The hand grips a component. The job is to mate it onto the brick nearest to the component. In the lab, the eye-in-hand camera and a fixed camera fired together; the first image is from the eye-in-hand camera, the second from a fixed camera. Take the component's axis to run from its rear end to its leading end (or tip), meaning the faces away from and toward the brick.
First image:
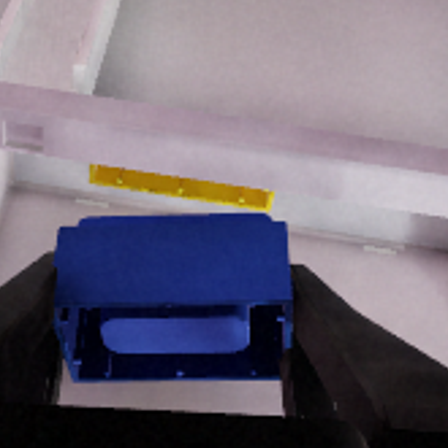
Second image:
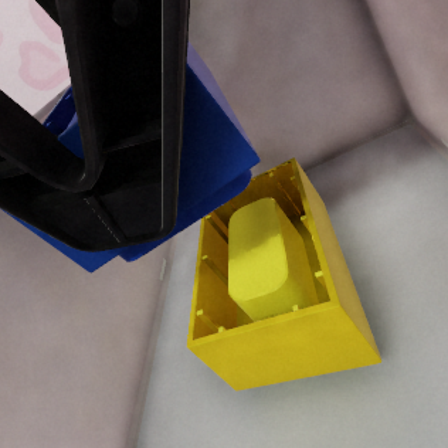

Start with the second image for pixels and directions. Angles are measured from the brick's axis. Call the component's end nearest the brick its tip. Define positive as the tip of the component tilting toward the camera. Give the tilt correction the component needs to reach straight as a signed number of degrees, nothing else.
4
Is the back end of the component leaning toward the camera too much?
Yes
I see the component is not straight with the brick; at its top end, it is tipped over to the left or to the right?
It is tipped to the left.
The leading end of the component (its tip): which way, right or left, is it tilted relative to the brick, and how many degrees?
Right, 3°
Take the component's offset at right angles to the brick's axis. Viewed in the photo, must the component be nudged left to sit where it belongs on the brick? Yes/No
No
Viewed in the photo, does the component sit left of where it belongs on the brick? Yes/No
Yes
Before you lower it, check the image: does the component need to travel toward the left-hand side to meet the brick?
No
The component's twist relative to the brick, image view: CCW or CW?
CCW
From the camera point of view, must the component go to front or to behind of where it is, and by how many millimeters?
To behind, 1 mm
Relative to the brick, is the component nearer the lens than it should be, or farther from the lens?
Nearer
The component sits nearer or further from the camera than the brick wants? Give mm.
Nearer, 1 mm.
